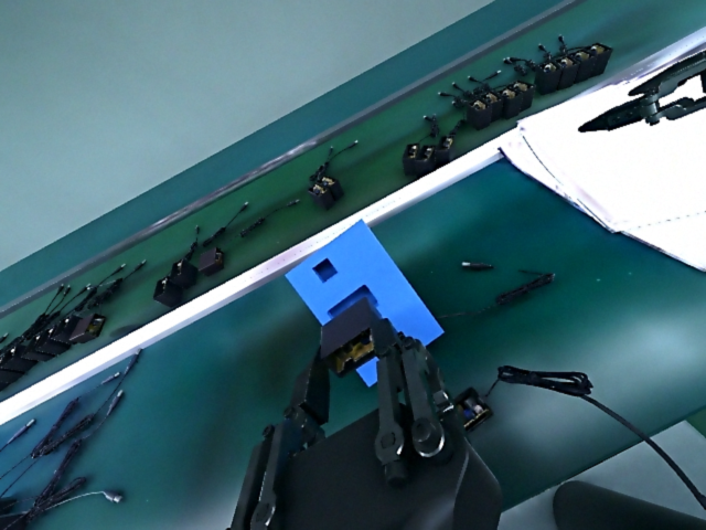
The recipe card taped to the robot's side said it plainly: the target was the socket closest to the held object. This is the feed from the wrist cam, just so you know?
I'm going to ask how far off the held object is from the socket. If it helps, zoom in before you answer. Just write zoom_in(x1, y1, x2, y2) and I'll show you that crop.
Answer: zoom_in(300, 260, 420, 380)
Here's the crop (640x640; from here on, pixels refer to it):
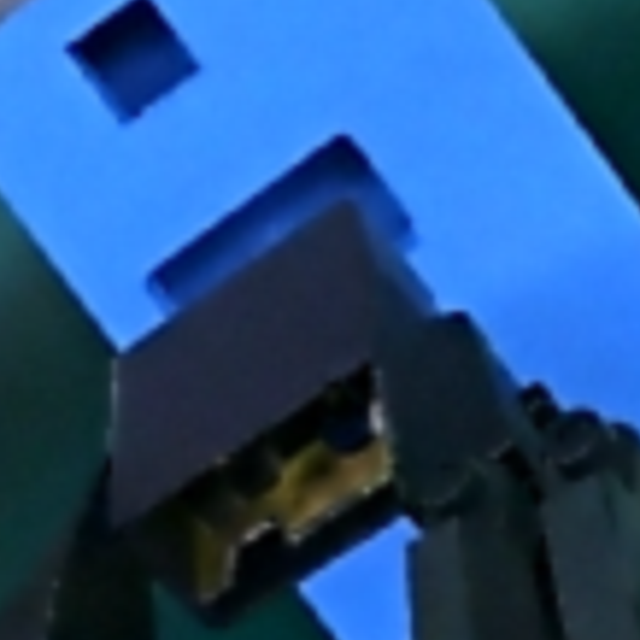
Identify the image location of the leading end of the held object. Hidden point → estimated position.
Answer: (272, 324)
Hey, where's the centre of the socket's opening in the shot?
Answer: (282, 260)
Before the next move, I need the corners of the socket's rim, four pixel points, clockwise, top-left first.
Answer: (137, 280), (345, 128), (427, 239), (220, 391)
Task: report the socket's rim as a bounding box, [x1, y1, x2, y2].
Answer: [137, 128, 427, 391]
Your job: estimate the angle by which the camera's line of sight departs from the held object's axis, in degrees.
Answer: 36°
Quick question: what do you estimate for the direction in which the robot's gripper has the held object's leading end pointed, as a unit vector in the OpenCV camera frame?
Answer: [-0.11, -0.37, 0.92]
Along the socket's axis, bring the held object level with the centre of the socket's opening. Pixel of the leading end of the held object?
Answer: (270, 269)
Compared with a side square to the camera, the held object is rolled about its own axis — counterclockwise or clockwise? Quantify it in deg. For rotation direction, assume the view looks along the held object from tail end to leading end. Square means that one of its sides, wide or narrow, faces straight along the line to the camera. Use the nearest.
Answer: Counterclockwise, 28°
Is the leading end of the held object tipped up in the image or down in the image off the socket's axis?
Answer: Up
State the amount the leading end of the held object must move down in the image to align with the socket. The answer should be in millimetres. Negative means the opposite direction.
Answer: -1.9
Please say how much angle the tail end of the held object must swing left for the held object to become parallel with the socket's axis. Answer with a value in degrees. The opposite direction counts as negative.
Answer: 5
